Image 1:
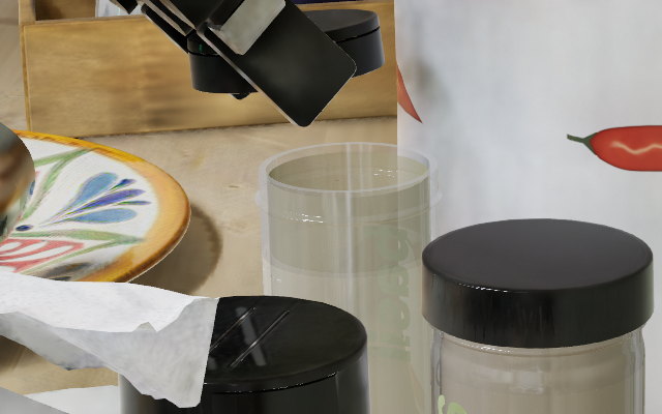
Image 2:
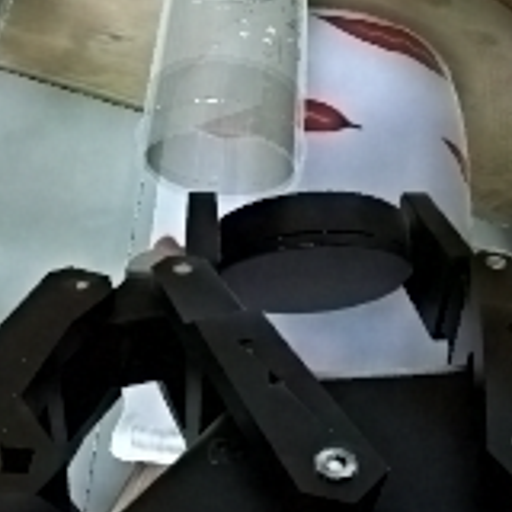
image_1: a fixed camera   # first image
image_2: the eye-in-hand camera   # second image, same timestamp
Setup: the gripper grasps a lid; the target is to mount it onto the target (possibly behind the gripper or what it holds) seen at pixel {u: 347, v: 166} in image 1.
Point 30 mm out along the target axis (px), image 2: (206, 274)
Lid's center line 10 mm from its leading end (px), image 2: (310, 273)
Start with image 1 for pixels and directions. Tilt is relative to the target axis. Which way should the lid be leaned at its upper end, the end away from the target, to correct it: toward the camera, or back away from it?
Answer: Toward the camera
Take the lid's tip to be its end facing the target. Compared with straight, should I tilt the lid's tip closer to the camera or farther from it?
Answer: Farther from the camera.
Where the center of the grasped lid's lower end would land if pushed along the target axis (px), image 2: (311, 168)
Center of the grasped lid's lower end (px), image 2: (308, 236)
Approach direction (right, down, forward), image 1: [0.03, 0.95, 0.30]
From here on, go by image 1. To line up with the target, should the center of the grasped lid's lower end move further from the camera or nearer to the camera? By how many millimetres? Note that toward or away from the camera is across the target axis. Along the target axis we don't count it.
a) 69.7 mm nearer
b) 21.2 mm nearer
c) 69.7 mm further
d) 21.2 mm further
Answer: b
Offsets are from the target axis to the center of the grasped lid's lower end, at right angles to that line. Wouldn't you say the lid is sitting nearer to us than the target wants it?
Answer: No
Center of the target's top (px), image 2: (218, 170)
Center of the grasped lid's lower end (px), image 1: (288, 74)
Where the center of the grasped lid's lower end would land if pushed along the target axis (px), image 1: (291, 146)
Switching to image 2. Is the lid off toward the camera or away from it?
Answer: toward
